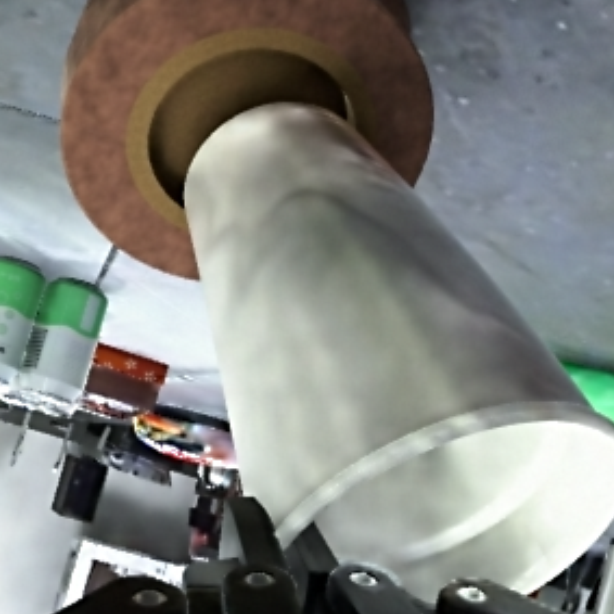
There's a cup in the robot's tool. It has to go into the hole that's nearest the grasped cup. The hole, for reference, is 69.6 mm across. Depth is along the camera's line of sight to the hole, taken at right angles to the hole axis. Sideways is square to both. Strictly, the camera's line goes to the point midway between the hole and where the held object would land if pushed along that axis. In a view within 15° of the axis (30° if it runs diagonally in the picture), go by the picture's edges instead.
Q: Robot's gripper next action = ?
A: Tilt the cup's rear end 5 degrees left, pivoting on its leading end. Move the cup 2.7 mm left and 16.8 mm toward the camera. Then guide it straight in.
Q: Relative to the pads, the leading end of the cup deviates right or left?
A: left
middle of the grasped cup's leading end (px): [277, 184]
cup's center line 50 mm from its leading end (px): [324, 273]
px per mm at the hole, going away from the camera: 2.5
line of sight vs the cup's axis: 36 degrees
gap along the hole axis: 3.4 mm
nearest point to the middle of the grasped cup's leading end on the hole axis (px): [255, 148]
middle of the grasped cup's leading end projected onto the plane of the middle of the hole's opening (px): [275, 179]
